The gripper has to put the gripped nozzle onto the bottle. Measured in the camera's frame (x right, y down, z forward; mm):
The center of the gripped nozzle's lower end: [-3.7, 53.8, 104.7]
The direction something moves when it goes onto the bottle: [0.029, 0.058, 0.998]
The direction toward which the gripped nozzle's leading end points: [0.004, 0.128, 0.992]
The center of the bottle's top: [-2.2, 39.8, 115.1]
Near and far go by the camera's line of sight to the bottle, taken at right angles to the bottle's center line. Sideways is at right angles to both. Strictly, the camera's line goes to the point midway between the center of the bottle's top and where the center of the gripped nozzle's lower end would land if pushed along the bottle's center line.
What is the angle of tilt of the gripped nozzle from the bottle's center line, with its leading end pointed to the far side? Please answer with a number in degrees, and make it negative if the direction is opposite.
4
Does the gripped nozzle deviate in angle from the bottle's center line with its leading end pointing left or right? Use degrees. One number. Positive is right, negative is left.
-1
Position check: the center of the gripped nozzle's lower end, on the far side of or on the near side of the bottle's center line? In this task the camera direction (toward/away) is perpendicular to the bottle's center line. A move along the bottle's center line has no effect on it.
Far side
